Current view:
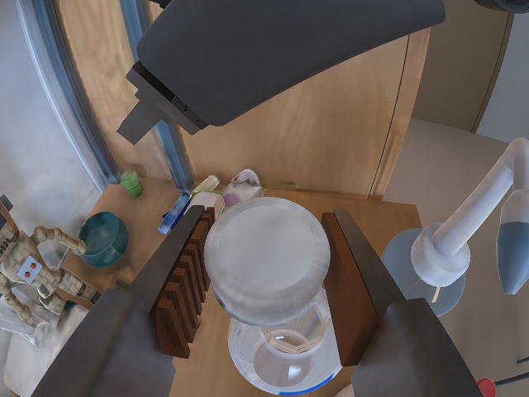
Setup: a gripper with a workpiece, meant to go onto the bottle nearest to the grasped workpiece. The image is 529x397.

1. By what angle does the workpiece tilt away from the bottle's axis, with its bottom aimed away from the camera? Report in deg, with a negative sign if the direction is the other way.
4
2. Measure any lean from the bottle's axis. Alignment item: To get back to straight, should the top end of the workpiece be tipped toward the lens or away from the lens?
The top end should be tipped 4° away from the lens.
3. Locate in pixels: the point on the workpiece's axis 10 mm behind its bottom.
(266, 258)
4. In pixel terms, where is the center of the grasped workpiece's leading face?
(266, 273)
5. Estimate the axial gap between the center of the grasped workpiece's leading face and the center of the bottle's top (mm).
21.6 mm
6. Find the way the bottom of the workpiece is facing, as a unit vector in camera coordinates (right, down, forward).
[-0.01, 0.61, 0.79]
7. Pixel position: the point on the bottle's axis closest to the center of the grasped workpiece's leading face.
(302, 293)
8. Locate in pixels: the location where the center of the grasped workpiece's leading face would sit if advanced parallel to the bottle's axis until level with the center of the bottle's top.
(268, 299)
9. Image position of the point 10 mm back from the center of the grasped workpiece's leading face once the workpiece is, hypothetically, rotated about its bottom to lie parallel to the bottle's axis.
(264, 255)
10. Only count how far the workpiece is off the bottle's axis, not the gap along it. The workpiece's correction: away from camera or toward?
Toward the camera.
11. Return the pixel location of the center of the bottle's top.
(296, 315)
